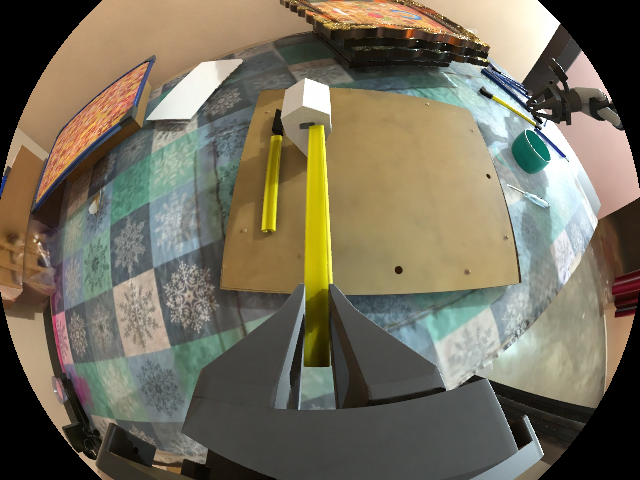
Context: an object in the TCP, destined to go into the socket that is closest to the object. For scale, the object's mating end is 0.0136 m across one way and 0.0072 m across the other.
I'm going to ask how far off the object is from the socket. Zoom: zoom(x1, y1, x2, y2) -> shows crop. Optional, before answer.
zoom(280, 80, 380, 180)
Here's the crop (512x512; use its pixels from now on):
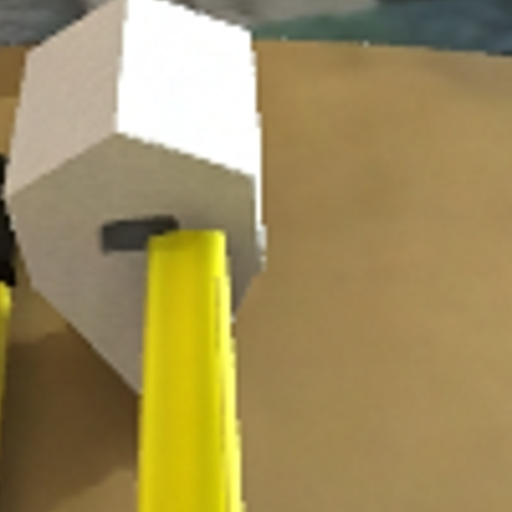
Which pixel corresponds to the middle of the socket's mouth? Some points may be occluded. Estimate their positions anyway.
(137,234)
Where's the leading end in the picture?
(186,246)
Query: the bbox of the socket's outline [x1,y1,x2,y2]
[94, 215, 177, 252]
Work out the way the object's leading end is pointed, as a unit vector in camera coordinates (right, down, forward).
[-0.01, -0.90, 0.44]
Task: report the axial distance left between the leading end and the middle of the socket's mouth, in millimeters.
3 mm
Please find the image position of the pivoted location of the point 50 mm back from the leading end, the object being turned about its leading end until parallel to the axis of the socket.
(182,481)
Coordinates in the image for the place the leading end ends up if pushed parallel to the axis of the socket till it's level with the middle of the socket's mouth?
(186,236)
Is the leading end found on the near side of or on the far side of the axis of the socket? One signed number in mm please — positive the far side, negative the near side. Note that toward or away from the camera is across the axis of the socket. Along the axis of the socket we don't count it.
0
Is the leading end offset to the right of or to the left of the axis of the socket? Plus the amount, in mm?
right, 9 mm
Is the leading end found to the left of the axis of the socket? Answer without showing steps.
no
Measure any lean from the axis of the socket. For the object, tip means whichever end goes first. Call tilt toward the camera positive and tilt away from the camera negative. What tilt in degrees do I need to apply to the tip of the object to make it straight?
+9.6°
